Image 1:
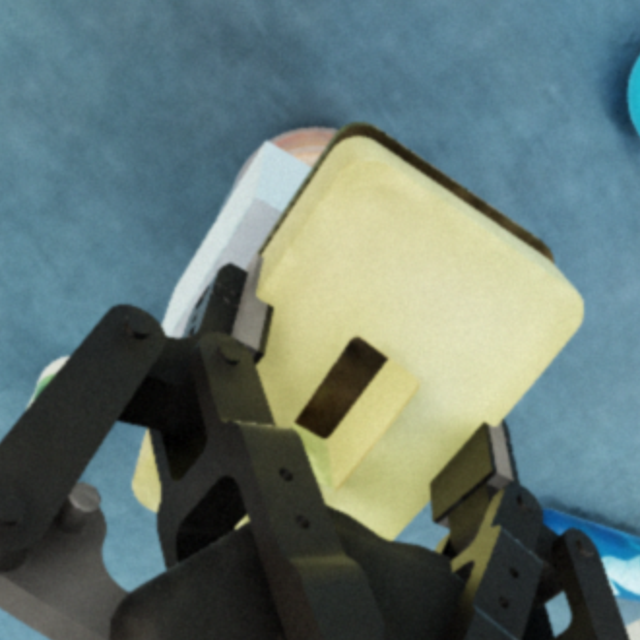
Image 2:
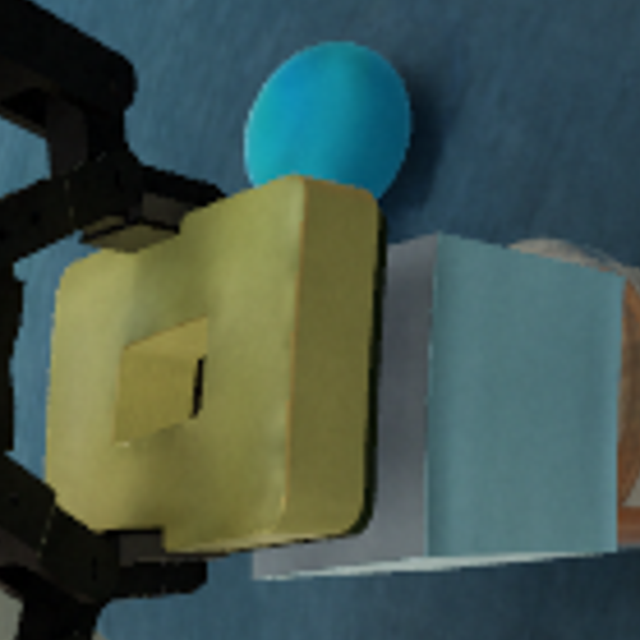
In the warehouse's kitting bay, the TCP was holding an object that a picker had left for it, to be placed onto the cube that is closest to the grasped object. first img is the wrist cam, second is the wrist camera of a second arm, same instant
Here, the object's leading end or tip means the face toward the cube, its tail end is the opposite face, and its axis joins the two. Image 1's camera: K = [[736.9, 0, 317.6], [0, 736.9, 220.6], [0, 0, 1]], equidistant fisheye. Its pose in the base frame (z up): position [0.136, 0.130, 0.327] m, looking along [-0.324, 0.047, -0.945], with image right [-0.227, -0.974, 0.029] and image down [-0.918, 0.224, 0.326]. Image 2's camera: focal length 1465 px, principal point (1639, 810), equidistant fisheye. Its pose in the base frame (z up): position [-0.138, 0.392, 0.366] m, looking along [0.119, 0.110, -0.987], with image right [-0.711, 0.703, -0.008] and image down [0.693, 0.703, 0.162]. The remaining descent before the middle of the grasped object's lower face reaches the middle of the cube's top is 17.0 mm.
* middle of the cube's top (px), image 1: (297, 351)
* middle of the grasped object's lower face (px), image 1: (342, 346)
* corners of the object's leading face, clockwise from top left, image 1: (349, 109), (559, 248), (335, 522), (140, 428)
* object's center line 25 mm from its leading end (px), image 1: (348, 396)
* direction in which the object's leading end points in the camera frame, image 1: [-0.03, -0.33, 0.94]
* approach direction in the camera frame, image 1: [-0.03, -0.33, 0.94]
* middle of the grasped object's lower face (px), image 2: (242, 398)
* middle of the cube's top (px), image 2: (333, 412)
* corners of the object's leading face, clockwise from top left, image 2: (140, 288), (398, 200), (379, 534), (128, 569)
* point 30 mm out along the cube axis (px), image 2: (235, 407)
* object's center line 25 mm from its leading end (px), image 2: (158, 393)
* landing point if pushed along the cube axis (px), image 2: (295, 401)
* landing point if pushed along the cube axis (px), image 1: (338, 318)
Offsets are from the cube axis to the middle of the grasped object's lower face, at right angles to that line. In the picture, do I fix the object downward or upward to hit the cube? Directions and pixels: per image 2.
Fix it downward in the picture.
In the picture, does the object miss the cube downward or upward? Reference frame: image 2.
It misses upward in the picture.
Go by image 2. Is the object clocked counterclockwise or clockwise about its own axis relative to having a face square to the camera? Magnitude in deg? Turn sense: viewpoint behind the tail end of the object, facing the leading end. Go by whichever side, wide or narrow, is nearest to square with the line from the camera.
counterclockwise, 9°
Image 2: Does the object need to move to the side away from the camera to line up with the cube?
No
